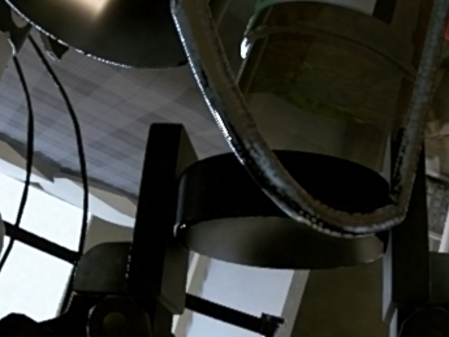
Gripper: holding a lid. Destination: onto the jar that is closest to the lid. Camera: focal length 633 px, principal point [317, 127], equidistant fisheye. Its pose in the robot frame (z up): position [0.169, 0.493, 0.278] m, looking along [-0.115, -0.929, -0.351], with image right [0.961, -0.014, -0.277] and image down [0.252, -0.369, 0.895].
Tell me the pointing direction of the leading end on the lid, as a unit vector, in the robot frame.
[-0.24, -0.06, -0.97]
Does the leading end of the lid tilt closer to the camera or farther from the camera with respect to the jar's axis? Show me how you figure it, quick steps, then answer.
Leading end at [285, 190]
10 mm back along its center line: [282, 236]
If it were straight, that would be at [271, 234]
The difference has a component of 0.8 px closer to the camera
At about 0.84 px/mm, that's 0.8 / 0.84 = 1.0 mm
Its tail end leans asin(1.0 / 10) = 6° that way, so its leading end points farther from the camera
=> farther
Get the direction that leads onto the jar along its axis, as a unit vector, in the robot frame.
[0.00, 0.00, -1.00]
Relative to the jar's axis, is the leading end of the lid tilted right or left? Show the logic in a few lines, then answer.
Leading end at [285, 190]
10 mm back along its center line: [282, 236]
If it were straight, that would be at [271, 234]
The difference has a component of 11.2 px right
At about 4.82 px/mm, that's 11.2 / 4.82 = 2.3 mm
Its tail end leans asin(2.3 / 10) = 13° that way, so its leading end points left
=> left
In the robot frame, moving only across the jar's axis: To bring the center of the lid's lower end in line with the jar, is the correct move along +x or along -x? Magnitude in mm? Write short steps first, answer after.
Move right ≈ 2.1 mm, along [0.99, -0.13, 0.00]
Move farther from the camera ≈ -0.1 mm, along [-0.13, -0.99, 0.00]
x: 2.1 × 0.99 + -0.1 × -0.13 = 2.1 mm
=> +x, 2.1 mm
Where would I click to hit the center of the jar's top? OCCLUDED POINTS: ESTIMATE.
[327, 86]
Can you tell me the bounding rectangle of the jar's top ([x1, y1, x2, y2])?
[250, 41, 409, 123]
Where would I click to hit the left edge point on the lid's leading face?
[179, 181]
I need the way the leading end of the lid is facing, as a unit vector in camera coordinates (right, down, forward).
[0.03, -0.90, 0.43]
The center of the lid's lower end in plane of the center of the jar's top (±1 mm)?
no
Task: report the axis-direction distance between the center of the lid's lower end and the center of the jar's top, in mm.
26.1 mm
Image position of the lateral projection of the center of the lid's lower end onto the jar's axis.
[294, 193]
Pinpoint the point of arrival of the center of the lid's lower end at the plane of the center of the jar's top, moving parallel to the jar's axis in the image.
[319, 83]
